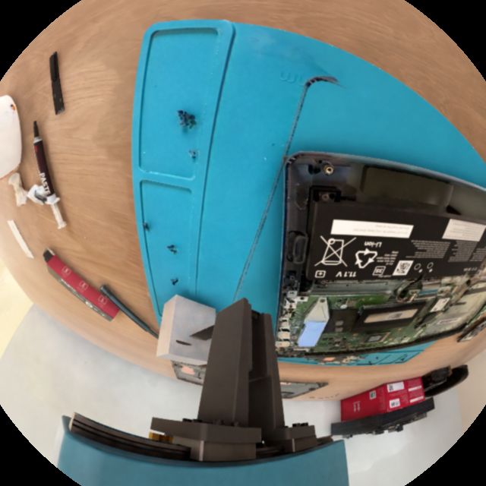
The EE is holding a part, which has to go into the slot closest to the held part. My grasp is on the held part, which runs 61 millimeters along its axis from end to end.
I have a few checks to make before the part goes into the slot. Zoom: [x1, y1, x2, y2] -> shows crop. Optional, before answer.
[130, 280, 230, 380]
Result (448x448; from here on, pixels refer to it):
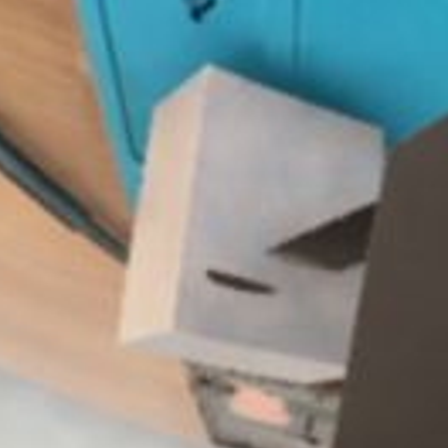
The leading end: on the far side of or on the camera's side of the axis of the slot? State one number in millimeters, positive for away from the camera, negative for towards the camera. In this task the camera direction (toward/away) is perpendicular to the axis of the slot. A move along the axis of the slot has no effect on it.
-1.9
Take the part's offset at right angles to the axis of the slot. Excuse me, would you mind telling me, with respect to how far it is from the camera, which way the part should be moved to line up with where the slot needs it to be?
Farther from the camera
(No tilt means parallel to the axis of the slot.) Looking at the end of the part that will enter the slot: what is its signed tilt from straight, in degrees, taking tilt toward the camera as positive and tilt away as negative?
6°
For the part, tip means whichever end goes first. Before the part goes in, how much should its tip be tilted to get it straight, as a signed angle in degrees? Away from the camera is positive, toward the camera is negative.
+6°
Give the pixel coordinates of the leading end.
[298, 264]
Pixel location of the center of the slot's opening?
[242, 284]
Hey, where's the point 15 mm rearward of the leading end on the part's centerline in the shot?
[350, 243]
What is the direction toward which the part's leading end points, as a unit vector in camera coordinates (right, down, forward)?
[-0.72, 0.54, 0.44]
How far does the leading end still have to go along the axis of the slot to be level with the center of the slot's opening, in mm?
25.1 mm
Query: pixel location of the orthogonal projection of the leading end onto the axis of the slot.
[307, 261]
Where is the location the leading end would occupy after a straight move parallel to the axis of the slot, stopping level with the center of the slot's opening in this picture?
[233, 286]
